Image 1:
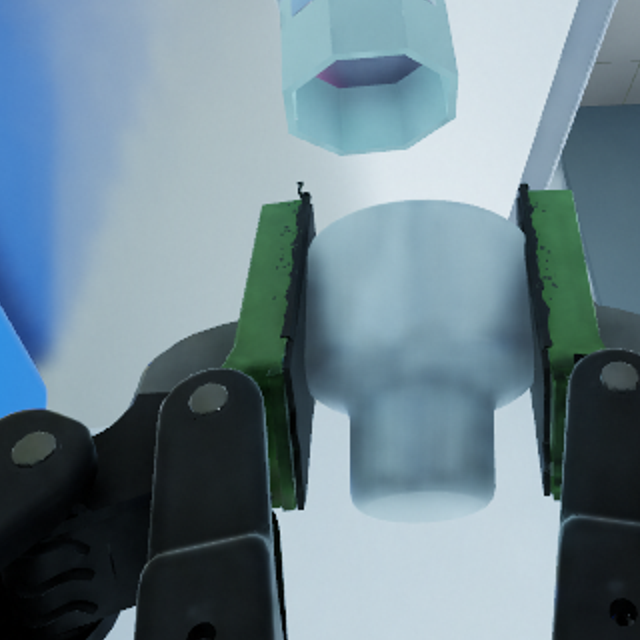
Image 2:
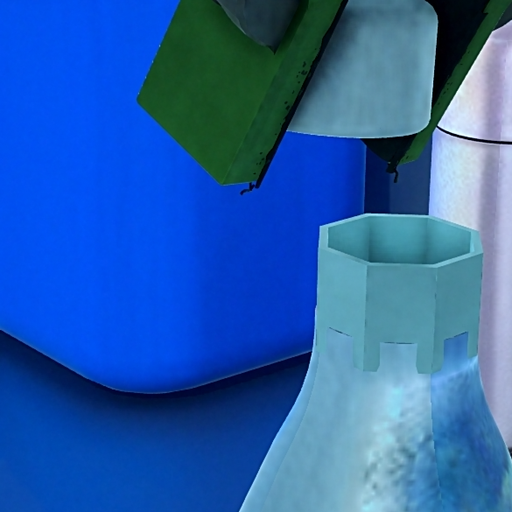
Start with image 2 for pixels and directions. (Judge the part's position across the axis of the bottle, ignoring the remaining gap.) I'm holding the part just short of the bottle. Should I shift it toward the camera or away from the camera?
I should shift it toward the camera.

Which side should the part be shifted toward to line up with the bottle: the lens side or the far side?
the lens side

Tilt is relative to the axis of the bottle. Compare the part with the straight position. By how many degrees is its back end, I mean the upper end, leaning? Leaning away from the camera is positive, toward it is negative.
+5°

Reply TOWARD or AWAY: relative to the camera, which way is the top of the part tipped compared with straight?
AWAY

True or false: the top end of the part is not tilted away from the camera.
False

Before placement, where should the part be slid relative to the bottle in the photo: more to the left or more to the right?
It should be slid more to the right.

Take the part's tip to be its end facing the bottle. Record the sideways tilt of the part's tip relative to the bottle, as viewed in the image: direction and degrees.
Left, 3°

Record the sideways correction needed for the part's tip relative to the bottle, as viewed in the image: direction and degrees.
Right, 3°
